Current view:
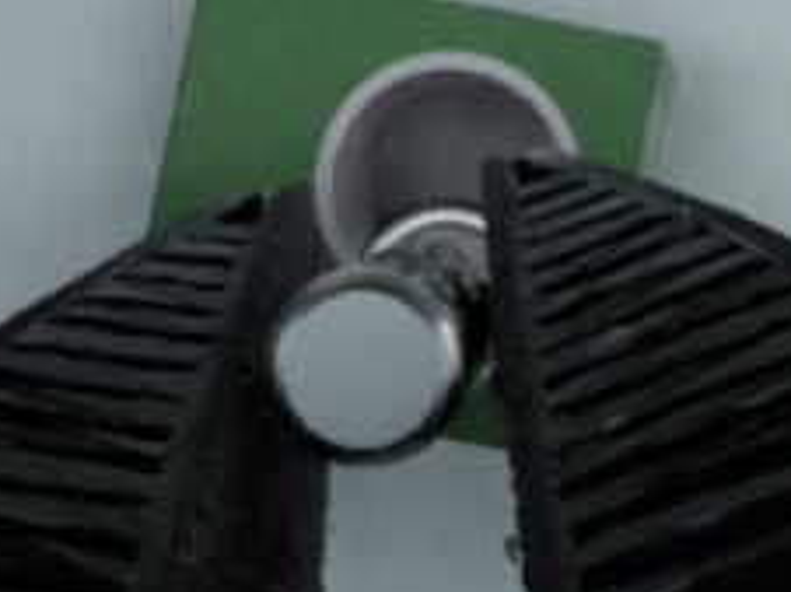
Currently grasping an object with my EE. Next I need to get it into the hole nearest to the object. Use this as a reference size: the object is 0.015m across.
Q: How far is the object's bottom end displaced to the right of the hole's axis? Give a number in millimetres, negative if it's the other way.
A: 1
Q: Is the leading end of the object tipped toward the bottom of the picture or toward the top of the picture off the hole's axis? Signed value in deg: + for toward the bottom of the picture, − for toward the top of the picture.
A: -4
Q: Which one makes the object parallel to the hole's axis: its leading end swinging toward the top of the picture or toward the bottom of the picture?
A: down
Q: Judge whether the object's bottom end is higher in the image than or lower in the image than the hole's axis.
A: lower
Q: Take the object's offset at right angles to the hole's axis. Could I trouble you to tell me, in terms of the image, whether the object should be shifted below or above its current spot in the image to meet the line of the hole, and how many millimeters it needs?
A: Above, 9 mm
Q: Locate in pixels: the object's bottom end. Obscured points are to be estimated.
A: (449, 295)
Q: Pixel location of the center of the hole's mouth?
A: (447, 185)
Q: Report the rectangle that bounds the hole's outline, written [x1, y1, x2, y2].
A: [331, 68, 565, 304]
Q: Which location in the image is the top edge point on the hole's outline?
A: (448, 68)
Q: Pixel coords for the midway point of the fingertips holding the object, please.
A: (407, 222)
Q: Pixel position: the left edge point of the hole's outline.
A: (331, 186)
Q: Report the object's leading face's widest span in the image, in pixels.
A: 195
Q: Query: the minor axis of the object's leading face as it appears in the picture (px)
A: 193
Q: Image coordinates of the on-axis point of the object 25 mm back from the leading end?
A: (419, 321)
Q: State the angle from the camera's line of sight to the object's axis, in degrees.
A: 6
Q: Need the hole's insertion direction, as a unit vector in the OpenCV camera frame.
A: [0.09, 0.06, 0.99]
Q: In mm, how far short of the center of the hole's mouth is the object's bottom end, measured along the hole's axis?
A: Can't tell exactly when looking along the axis: probably 0 to 5 mm. A side view would settle it.
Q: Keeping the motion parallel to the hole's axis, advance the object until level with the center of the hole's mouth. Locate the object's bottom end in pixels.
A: (453, 296)
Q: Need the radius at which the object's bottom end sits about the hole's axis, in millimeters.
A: 9
